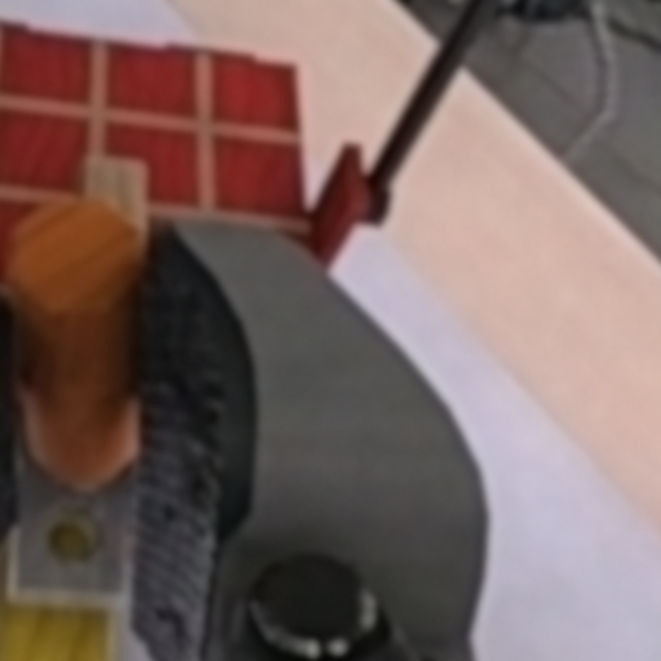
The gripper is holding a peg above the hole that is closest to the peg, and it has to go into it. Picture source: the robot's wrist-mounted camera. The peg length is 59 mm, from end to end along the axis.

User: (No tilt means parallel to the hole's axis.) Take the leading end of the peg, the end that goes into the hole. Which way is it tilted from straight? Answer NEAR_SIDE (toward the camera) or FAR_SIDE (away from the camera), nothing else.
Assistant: FAR_SIDE

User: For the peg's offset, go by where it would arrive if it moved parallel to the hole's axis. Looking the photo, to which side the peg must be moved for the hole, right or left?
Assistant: Right

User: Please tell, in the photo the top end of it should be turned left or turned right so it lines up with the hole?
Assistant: right

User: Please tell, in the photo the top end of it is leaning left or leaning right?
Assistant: left

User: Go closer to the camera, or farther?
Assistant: Closer.

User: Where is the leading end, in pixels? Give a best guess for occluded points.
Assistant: [85, 480]

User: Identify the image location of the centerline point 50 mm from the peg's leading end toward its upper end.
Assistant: [78, 297]

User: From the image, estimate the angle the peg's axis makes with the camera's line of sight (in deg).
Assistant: 21 degrees

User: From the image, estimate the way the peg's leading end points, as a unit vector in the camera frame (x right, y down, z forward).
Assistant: [-0.02, 0.48, 0.88]

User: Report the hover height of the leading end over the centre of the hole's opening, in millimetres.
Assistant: 15.4 mm

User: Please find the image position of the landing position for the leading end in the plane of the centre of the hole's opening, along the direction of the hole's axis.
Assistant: [70, 521]

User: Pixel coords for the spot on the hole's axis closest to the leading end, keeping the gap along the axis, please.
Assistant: [87, 491]
